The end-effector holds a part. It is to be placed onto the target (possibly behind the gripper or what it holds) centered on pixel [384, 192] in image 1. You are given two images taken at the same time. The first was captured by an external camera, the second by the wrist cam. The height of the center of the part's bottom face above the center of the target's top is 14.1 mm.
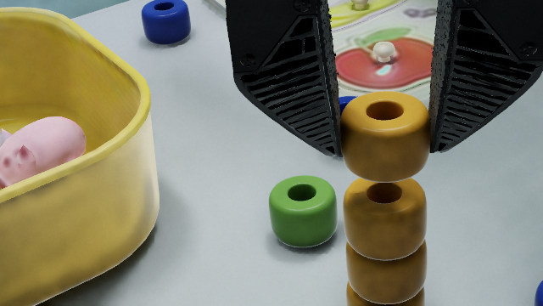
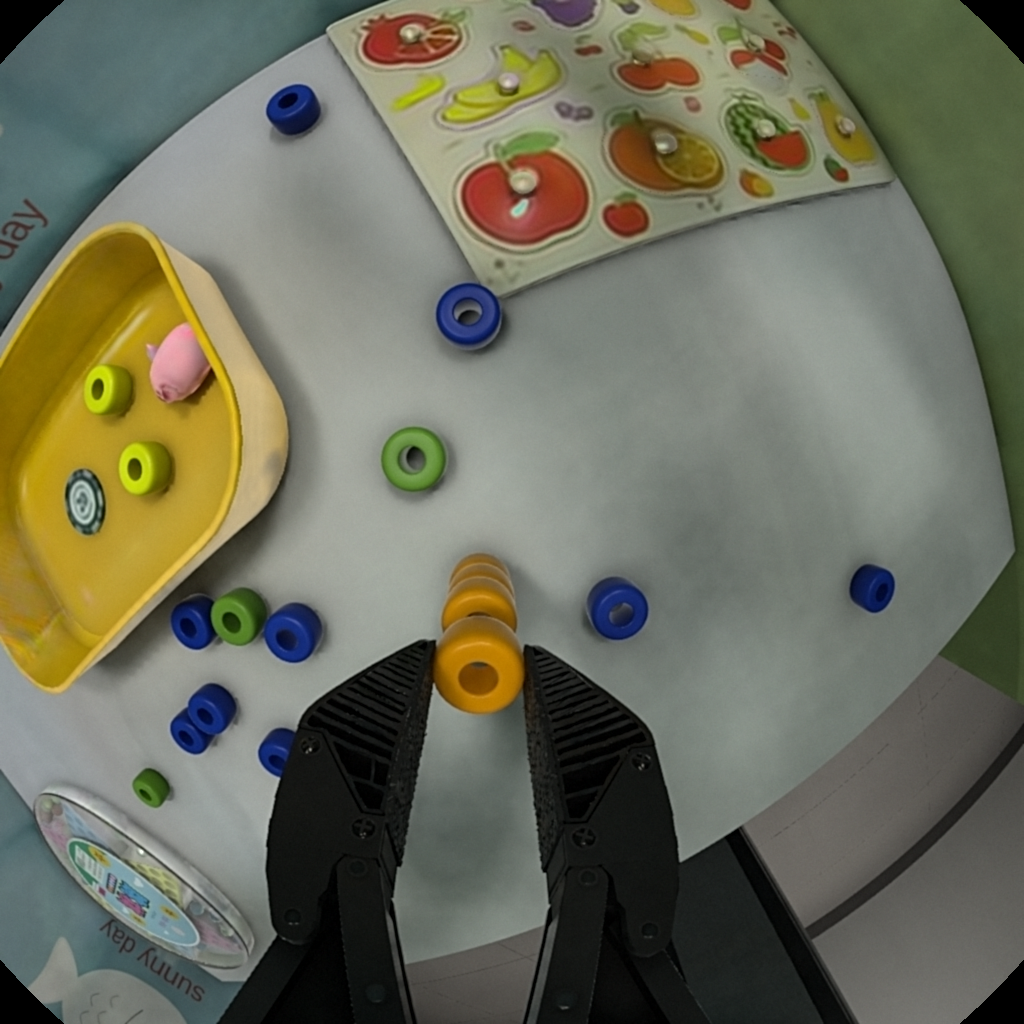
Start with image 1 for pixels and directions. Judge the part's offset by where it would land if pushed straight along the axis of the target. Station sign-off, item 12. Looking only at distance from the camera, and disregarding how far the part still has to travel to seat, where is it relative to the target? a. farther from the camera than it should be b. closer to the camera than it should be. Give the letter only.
b

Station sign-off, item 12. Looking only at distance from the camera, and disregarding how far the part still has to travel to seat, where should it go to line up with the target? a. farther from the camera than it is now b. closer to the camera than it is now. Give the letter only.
a

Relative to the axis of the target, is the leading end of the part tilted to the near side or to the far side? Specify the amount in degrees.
0.5° to the near side
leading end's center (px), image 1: x=385, y=161
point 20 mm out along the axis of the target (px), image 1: x=382, y=141
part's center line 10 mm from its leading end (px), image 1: x=385, y=134
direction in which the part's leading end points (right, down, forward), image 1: [0.08, 0.83, 0.55]
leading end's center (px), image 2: x=479, y=651
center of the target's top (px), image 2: x=478, y=627
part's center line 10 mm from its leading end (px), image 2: x=478, y=665
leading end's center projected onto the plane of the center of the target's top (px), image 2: x=480, y=633
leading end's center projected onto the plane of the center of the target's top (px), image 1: x=386, y=196
